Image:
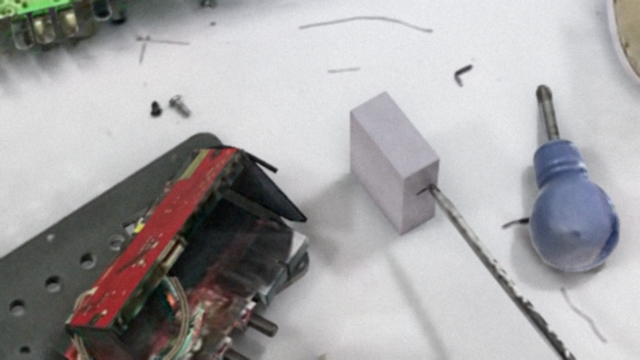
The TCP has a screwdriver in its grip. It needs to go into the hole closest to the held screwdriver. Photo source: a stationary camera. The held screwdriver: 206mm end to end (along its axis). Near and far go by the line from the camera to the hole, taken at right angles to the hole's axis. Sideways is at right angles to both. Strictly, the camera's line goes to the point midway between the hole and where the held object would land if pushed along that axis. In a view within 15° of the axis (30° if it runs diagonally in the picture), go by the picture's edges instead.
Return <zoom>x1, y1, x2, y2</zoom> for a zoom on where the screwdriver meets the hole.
<zoom>380, 140, 480, 240</zoom>
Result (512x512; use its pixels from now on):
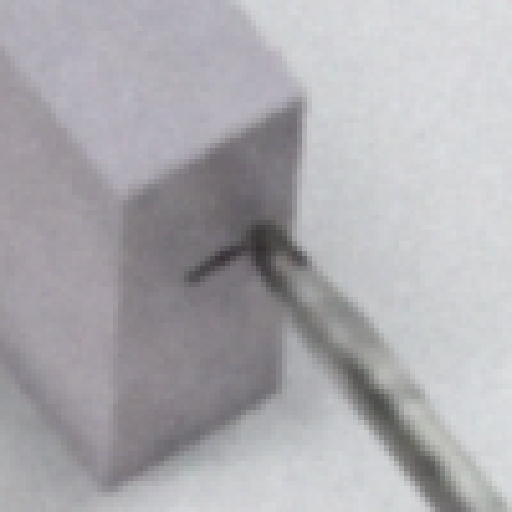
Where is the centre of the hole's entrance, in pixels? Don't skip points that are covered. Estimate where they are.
(218, 261)
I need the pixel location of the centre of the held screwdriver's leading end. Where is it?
(255, 230)
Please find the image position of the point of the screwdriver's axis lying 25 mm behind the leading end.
(420, 440)
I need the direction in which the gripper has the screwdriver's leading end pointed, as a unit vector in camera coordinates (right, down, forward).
[-0.49, -0.67, 0.56]
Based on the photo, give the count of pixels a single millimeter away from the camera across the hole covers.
4.8
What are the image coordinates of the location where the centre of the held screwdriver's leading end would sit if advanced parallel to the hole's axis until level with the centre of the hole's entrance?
(251, 226)
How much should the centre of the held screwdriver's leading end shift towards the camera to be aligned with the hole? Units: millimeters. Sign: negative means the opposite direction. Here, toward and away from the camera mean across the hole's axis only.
-1
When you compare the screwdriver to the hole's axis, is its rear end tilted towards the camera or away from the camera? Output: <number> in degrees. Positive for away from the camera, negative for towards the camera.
-9
